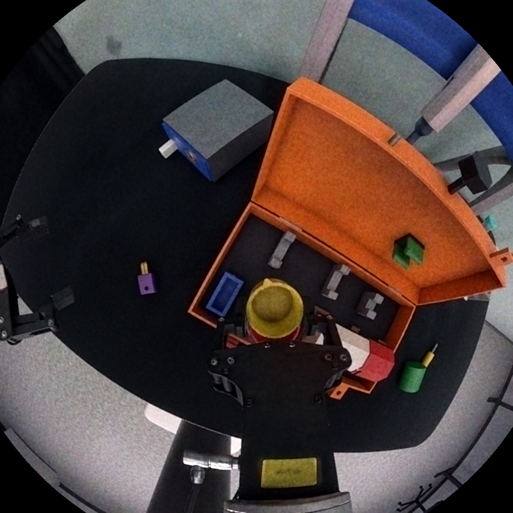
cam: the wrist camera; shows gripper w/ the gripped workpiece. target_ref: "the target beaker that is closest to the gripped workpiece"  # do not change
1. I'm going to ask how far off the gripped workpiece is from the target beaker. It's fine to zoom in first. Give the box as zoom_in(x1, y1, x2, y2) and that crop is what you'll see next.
zoom_in(180, 230, 350, 400)
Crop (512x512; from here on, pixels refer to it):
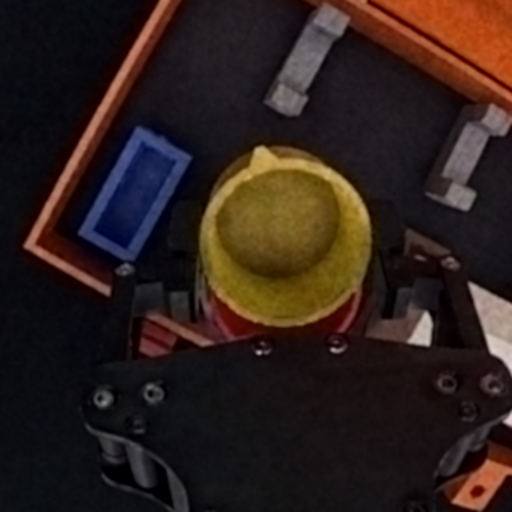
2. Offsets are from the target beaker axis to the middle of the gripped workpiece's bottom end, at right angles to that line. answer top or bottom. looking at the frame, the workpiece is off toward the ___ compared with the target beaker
top
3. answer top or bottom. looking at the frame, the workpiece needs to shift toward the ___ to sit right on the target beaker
bottom
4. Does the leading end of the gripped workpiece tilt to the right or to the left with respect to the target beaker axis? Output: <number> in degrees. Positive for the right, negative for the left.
+4
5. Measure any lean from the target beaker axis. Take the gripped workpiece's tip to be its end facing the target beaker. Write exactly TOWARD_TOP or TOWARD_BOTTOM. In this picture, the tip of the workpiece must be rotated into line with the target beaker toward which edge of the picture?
TOWARD_BOTTOM
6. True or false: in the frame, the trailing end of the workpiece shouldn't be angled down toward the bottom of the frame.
True
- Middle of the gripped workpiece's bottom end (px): x=277, y=216
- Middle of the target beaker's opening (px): x=286, y=289
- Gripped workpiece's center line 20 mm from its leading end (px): x=281, y=228
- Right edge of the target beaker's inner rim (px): x=355, y=286
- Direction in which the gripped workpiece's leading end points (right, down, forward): [0.02, 0.03, 1.00]
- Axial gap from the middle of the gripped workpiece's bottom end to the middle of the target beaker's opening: 8.9 mm
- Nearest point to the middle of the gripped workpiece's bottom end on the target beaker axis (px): x=290, y=296
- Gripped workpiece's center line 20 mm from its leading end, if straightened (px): x=286, y=226
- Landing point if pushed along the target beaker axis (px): x=274, y=213
